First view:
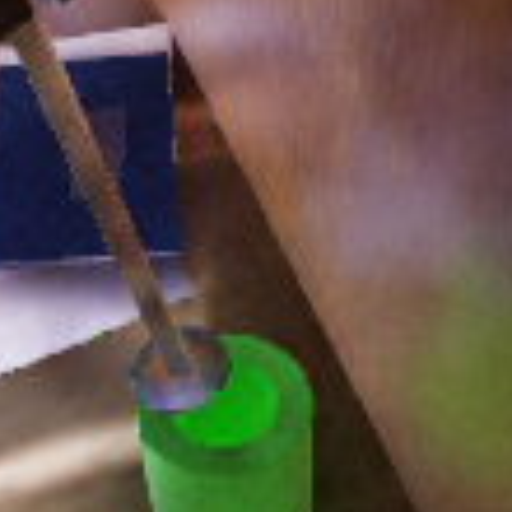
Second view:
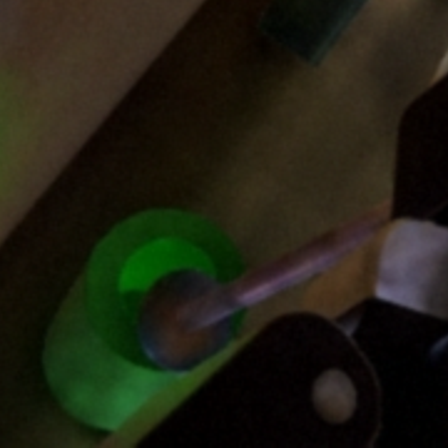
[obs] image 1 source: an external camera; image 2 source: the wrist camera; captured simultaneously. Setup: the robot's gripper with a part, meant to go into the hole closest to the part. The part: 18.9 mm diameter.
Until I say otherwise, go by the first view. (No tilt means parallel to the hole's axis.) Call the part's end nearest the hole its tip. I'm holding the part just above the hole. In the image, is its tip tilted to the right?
Yes

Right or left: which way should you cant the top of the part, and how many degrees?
Right, 10 degrees

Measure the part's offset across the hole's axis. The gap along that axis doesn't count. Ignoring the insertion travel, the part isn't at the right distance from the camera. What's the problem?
It's too far from the camera.

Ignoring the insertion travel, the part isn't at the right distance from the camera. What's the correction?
Bring it closer to the camera.

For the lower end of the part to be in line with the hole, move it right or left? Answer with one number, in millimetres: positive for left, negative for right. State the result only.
-6.9

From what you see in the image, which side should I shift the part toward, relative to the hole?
The right
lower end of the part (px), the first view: (182, 372)
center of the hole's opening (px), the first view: (222, 401)
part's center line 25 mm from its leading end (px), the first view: (144, 289)
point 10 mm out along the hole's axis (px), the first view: (220, 370)
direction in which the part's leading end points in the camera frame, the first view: [0.31, 0.57, 0.76]
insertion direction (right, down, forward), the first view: [0.14, 0.59, 0.79]
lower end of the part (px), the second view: (183, 320)
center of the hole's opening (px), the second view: (170, 286)
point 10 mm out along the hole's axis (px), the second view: (184, 268)
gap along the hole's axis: 4.4 mm
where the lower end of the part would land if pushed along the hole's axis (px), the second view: (177, 328)
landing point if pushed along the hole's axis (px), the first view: (184, 386)

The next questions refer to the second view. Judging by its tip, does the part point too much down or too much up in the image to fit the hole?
up

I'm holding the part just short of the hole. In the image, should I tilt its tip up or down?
Down
